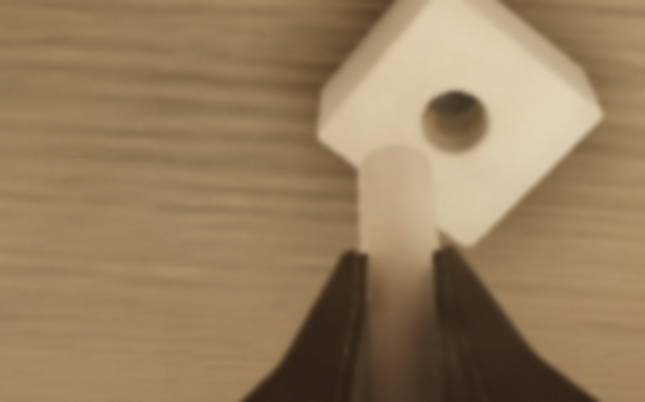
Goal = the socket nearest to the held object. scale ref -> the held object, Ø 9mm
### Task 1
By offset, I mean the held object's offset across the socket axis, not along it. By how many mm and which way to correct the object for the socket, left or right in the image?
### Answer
8 mm right
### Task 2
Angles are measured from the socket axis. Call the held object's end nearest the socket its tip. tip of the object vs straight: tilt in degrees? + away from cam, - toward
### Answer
-23°
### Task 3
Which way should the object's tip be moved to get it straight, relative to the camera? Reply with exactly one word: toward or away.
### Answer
away
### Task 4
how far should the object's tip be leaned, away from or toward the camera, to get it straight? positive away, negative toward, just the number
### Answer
+23°
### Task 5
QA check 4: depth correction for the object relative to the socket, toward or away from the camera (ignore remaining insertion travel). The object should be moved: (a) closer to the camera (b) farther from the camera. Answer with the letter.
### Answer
b
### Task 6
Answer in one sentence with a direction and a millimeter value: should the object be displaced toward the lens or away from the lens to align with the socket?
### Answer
It should be displaced 4 mm away from the lens.
